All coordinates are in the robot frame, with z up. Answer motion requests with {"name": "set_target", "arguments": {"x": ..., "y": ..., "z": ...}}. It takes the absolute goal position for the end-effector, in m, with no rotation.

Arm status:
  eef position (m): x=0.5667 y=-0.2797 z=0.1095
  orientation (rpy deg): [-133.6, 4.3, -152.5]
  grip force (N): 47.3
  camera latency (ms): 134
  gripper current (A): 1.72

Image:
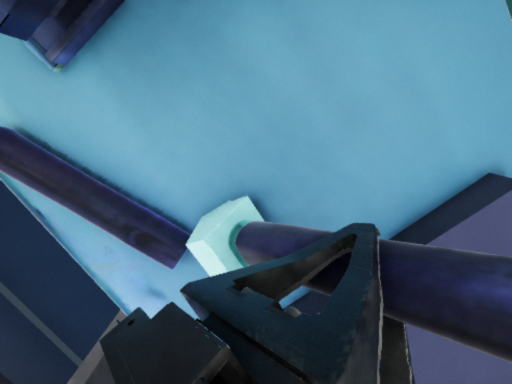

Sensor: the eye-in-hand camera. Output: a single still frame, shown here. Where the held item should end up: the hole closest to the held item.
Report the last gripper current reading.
1.72 A
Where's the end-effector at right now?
x=0.5667 y=-0.2797 z=0.1095
